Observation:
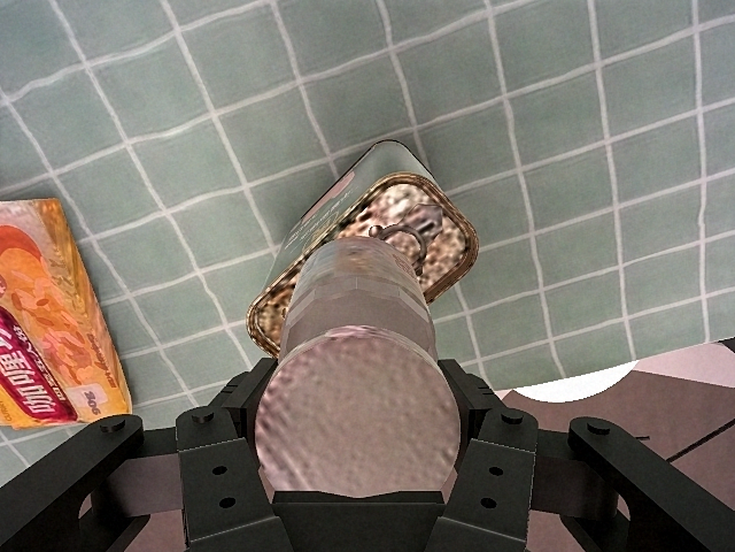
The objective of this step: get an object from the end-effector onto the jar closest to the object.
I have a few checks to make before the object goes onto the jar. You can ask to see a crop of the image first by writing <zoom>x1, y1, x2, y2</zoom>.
<zoom>230, 200, 540, 510</zoom>
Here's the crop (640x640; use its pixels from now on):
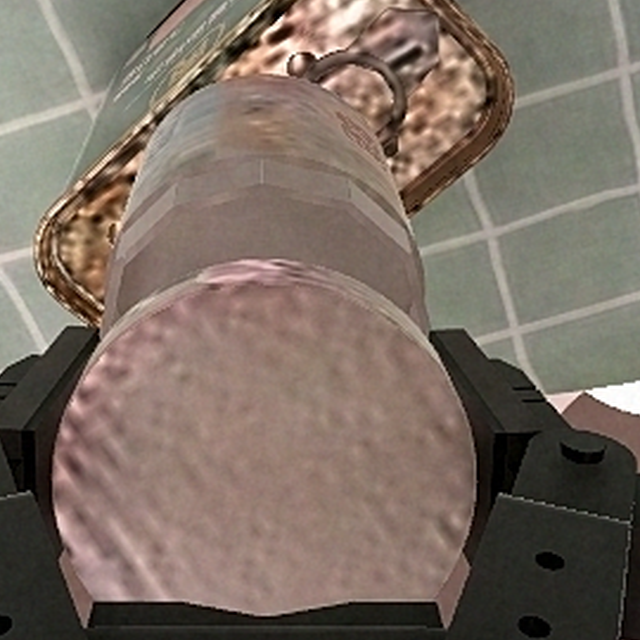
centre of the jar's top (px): (265,331)
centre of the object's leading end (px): (265,449)
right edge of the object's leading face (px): (461,447)
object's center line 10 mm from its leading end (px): (265,486)
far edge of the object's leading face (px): (266,628)
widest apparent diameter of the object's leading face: 394 px
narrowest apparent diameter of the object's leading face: 368 px
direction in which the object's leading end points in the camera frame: [-0.02, -0.16, 0.99]
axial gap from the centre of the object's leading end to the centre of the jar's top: 14.1 mm
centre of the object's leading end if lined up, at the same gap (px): (265,394)
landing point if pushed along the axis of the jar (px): (264,384)
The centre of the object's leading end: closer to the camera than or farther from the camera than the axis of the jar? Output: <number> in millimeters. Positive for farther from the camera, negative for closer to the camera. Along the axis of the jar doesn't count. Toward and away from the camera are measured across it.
9.6
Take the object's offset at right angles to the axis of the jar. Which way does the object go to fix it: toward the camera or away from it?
Toward the camera, 9.6 mm.
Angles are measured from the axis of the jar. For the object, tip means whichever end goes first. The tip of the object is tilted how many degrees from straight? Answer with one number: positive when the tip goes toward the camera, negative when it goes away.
-16°
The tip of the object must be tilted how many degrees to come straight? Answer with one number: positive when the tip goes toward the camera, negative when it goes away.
+16°
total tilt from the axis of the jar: 16°
